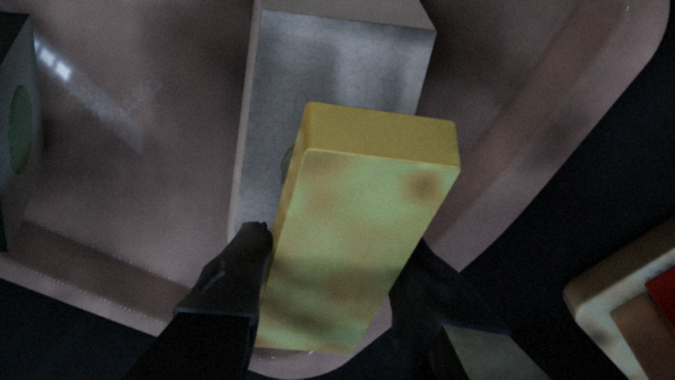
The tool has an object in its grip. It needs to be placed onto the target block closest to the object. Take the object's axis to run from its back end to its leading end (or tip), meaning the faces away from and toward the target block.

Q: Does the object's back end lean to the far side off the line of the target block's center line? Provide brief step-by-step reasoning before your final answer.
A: If it were straight, the object would be seen about 39° from end-on
It's seen about 59° from end-on
Its back end leans 59 - 39 = 20° to the far side, so its leading end points to the near side
Answer: yes
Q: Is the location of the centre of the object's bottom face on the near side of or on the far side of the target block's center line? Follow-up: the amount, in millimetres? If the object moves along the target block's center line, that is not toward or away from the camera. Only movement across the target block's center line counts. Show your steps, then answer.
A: Leading end at [333, 232], target block at [323, 174]
Gap along the axis ≈ 17.7 mm
Pushed straight on, it lands at [324, 182]
Its miss has a component of 7.6 px to the far side
Scale that way ≈ 3.78 px/mm
Offset = 7.6 / 3.78 = 2.0 mm
Answer: far side, 2.0 mm
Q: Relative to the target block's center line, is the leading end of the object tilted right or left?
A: right
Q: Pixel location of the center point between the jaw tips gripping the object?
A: [331, 240]
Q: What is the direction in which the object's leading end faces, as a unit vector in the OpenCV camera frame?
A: [0.00, -0.82, 0.57]
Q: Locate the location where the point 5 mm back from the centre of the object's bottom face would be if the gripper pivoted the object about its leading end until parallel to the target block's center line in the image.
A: [336, 248]
